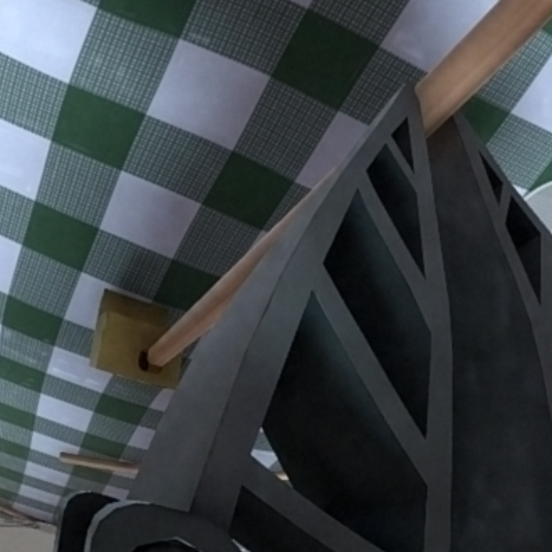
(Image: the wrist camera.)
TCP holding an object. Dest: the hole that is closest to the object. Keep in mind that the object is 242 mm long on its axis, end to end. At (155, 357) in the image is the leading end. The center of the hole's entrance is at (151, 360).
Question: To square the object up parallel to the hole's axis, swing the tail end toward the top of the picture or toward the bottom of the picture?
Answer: Down
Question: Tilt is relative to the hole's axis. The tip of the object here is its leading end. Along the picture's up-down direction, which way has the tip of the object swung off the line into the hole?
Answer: Downward
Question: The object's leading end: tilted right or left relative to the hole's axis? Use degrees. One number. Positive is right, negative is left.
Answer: -1
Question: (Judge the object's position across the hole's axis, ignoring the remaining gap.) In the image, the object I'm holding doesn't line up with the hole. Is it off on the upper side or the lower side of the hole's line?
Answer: upper
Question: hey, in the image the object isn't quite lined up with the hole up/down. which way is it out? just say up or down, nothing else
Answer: up
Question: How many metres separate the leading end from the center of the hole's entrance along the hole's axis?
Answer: Unclear when looking along the axis: roughly 0.0000 to 0.0190 m. A look from the side would help.
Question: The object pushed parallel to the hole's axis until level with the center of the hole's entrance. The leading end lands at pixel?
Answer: (154, 357)
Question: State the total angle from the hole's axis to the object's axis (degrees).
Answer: 11
